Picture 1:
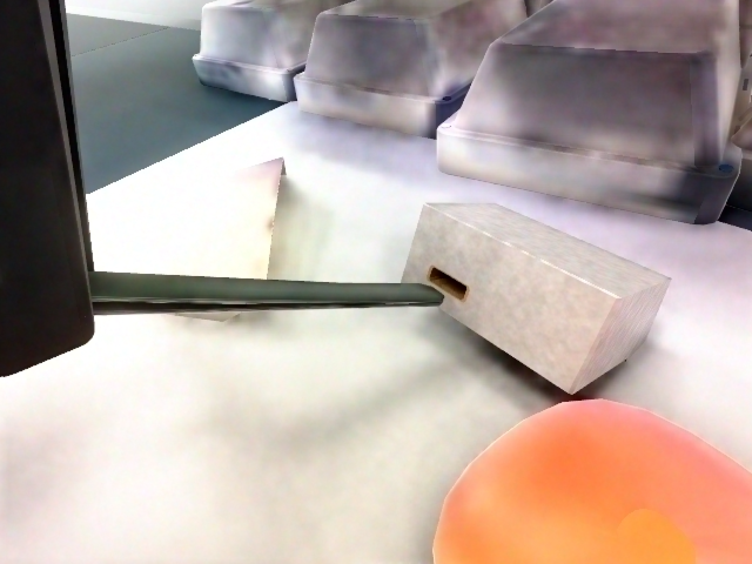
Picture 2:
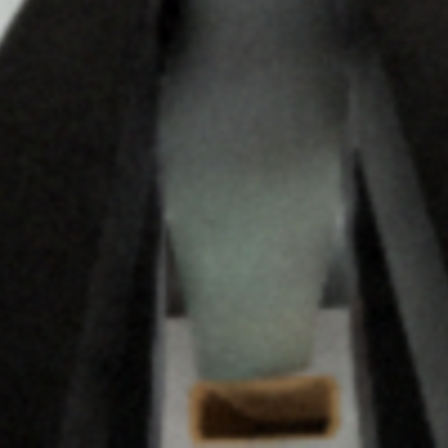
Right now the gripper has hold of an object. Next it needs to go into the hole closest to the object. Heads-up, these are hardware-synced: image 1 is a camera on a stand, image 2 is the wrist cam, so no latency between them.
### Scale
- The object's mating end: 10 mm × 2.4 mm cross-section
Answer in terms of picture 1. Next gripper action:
Swing the object's back end 10 degrees down in the image and 12 degrees closer to the camera, pivoting on its leading end. Roll it 4 degrees clockwise, as seen from its back end. Shift the object 2.3 mm up in the image and 1.5 mm closer to the camera. Then push it straight in.
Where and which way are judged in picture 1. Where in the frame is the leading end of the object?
(437, 294)
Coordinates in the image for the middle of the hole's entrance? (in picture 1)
(447, 283)
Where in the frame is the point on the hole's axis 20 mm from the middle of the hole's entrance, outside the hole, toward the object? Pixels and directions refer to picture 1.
(392, 293)
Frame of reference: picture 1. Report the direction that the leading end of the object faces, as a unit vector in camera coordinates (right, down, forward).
[0.86, 0.02, 0.51]
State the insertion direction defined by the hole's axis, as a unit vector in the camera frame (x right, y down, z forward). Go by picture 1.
[0.72, -0.12, 0.68]
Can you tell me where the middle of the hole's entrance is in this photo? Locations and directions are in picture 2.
(263, 410)
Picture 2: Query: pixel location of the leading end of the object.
(253, 366)
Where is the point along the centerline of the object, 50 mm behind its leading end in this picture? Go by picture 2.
(253, 231)
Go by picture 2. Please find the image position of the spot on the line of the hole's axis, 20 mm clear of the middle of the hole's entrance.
(199, 364)
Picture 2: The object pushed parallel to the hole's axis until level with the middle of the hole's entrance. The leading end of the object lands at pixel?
(262, 372)
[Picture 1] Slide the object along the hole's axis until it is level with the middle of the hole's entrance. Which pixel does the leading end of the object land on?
(444, 293)
